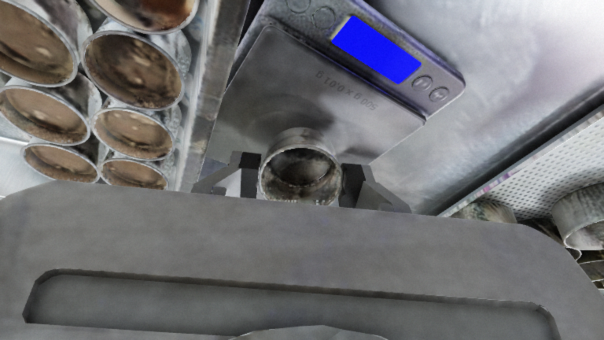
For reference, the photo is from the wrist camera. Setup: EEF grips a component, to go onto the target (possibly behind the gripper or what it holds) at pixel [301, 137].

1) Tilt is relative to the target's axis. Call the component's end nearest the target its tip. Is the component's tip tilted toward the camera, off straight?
No.

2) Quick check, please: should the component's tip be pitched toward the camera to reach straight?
Yes

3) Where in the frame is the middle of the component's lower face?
(300, 157)

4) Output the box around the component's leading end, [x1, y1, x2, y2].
[265, 126, 335, 185]

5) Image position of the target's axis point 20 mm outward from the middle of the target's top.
(300, 165)

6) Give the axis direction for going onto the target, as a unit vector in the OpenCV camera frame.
[0.03, -0.81, 0.58]

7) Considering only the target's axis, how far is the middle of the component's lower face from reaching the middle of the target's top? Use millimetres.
13.8 mm

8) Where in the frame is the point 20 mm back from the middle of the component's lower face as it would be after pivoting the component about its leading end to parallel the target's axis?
(299, 187)

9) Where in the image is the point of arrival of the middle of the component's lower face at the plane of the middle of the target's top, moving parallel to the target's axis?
(301, 138)
